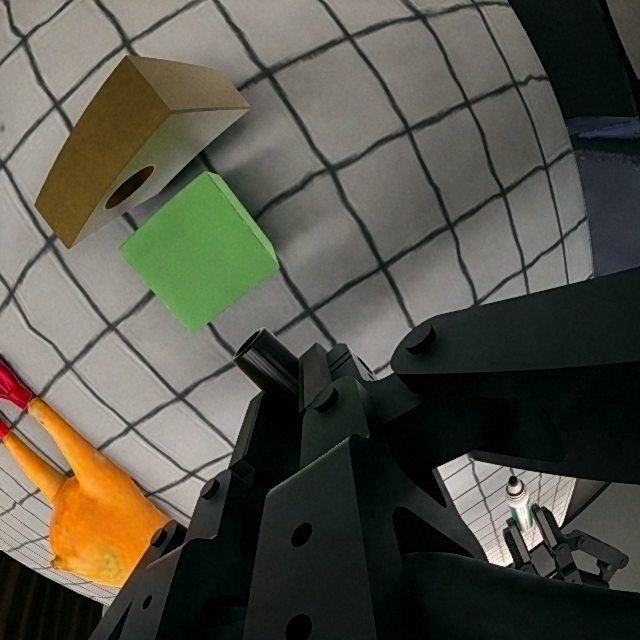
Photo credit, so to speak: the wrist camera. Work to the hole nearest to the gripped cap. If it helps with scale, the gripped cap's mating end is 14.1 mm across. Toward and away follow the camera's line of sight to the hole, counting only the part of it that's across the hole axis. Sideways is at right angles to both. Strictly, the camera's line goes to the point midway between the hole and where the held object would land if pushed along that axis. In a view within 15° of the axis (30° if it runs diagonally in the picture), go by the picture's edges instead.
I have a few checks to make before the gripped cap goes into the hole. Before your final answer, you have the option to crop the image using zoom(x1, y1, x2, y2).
zoom(10, 80, 330, 400)
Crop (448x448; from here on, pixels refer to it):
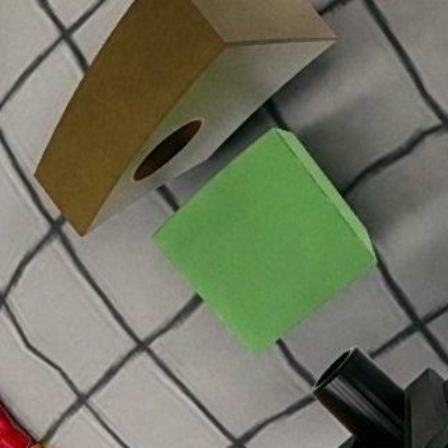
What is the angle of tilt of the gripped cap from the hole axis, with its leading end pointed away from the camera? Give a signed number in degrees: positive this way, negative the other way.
14.2
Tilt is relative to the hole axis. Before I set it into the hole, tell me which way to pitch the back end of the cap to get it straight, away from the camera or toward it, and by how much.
Away from the camera by 14.2°
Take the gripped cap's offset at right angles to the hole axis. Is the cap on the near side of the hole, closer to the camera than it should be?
Yes
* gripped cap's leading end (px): (332, 368)
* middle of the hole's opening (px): (167, 150)
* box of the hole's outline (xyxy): [133, 120, 201, 181]
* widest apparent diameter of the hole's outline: 90 px
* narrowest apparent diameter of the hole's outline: 19 px
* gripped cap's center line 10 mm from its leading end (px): (367, 402)
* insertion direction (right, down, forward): [-0.56, -0.70, -0.45]
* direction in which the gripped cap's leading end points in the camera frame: [-0.67, -0.70, -0.23]
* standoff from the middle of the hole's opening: 54.4 mm
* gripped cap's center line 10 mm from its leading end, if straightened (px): (363, 400)
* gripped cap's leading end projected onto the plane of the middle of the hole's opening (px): (148, 160)
